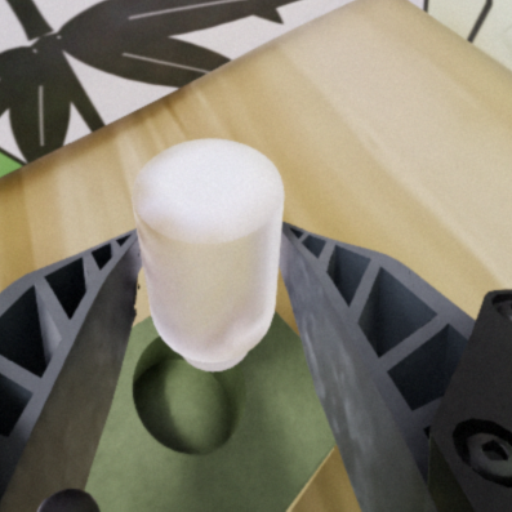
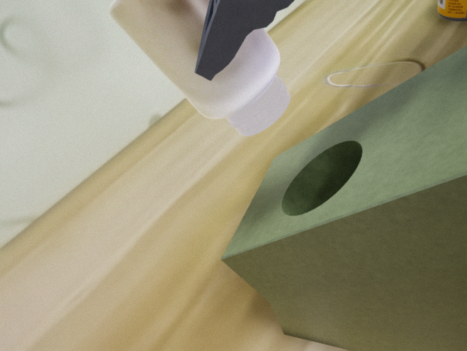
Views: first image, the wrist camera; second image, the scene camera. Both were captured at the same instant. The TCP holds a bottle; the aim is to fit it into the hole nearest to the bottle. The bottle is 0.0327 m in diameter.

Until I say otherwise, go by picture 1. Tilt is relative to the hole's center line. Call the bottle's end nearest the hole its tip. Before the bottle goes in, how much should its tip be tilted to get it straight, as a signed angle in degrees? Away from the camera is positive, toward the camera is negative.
-7°
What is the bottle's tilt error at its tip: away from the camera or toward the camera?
The tip is off by 7° away from the camera.
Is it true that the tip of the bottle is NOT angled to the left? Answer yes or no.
yes
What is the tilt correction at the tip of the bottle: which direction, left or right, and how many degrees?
Left, 13°
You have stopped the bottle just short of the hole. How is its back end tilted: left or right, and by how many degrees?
Left, 13°
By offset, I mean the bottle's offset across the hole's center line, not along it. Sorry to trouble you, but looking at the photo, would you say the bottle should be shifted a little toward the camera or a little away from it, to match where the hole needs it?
away
